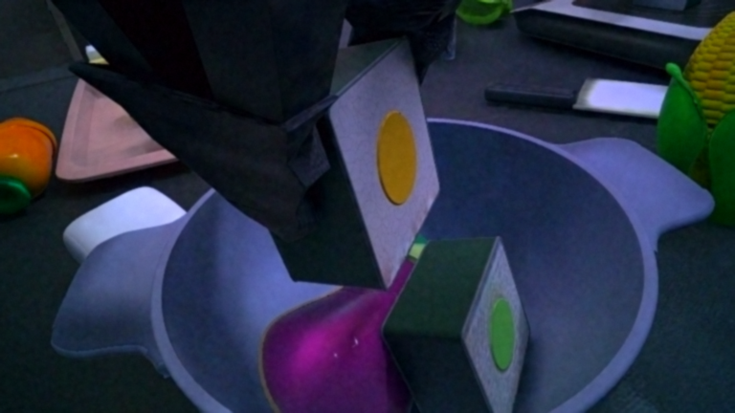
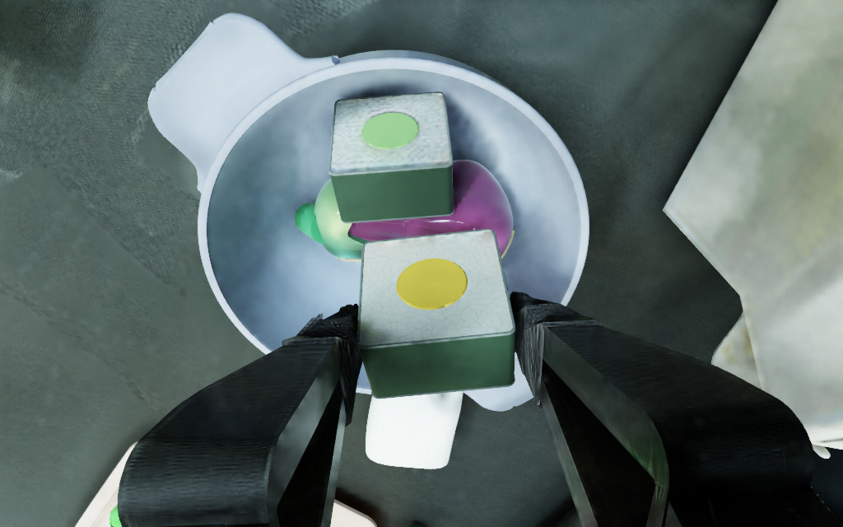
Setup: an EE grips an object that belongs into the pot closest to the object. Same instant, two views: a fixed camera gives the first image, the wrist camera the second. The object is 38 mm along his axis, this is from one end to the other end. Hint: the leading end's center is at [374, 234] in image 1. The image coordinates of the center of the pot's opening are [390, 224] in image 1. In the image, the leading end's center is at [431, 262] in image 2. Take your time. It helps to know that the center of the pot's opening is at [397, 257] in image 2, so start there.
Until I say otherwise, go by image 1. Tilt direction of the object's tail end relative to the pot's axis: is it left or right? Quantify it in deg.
left, 9°
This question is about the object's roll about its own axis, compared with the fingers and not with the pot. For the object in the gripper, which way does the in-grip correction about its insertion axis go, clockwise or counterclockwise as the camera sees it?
clockwise
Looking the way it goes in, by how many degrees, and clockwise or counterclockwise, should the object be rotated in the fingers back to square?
It should be rotated 5° clockwise back to square.
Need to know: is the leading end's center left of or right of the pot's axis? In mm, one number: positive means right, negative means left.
-4.1
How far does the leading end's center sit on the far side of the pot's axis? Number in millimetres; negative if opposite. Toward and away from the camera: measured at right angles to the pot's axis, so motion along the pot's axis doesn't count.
-9.4
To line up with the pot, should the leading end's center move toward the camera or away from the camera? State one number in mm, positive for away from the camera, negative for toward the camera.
9.4
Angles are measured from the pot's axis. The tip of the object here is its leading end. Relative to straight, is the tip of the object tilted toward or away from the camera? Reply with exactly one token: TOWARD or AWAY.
TOWARD
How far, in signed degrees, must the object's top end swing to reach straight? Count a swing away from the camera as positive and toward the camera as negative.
-5°
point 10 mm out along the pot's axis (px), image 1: [387, 191]
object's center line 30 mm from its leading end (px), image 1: [335, 111]
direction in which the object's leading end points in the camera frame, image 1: [0.26, 0.83, 0.50]
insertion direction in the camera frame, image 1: [0.10, 0.80, 0.59]
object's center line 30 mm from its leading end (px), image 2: [437, 342]
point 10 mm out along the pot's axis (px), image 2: [397, 276]
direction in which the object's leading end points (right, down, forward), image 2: [-0.04, -0.68, 0.73]
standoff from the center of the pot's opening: 5.1 mm
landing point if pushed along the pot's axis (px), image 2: [430, 253]
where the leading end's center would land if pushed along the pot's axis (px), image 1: [376, 250]
